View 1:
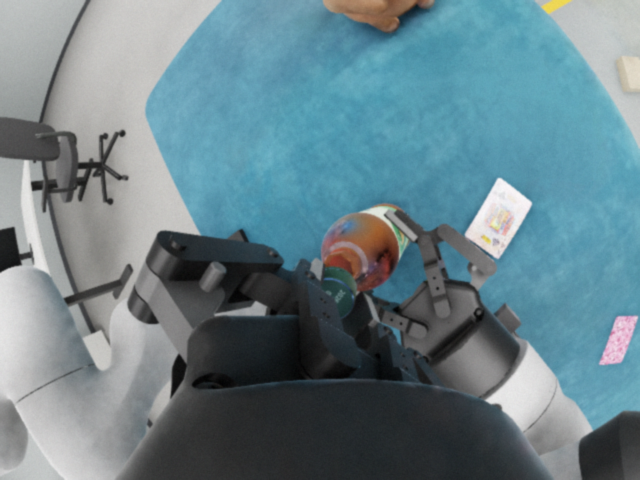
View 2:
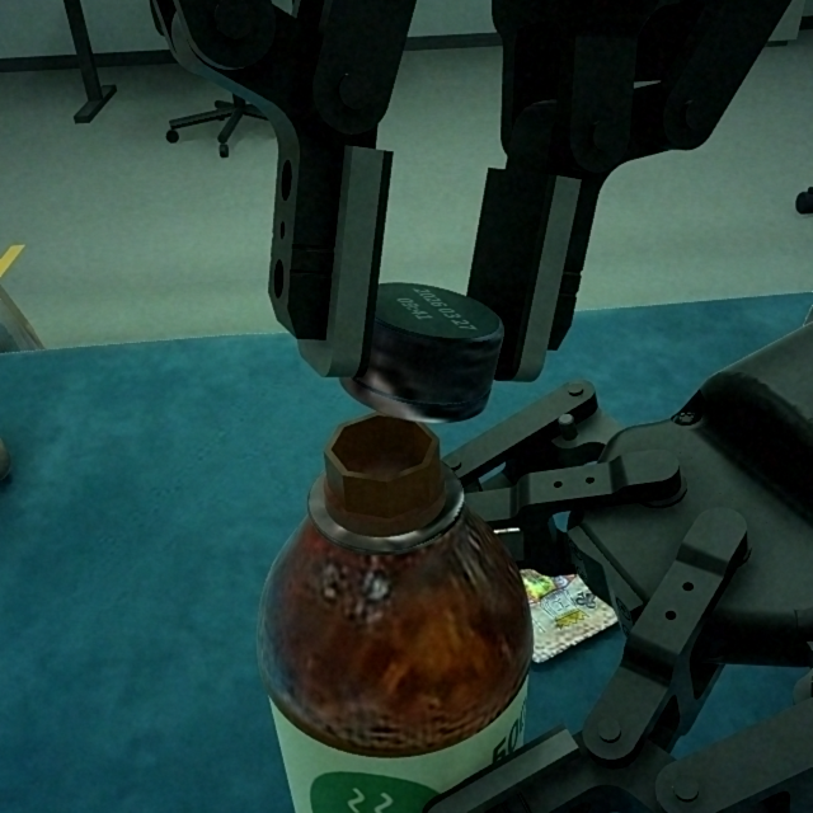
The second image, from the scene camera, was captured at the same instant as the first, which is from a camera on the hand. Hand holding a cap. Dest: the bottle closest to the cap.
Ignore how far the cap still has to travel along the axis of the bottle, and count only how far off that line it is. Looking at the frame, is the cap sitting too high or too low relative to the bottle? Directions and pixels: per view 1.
Too low
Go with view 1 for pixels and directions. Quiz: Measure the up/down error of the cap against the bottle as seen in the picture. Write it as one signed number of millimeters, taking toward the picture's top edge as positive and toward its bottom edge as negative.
-6.7 mm
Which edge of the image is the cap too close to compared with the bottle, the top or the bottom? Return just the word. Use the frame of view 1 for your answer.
bottom
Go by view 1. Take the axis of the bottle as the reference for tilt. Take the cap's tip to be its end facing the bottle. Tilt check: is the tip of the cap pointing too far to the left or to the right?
left
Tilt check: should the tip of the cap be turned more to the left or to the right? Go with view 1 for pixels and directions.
right
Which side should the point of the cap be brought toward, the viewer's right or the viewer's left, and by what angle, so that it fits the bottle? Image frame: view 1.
The viewer's right, 12°
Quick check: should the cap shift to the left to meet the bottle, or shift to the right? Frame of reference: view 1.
It should shift to the left.
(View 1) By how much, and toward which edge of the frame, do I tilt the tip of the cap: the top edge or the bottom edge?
6° toward the bottom edge
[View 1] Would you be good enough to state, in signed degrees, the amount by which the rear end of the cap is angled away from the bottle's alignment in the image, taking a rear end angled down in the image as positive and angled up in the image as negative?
+6°
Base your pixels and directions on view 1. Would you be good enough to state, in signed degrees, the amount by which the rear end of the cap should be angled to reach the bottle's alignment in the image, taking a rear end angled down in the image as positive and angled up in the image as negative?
-6°
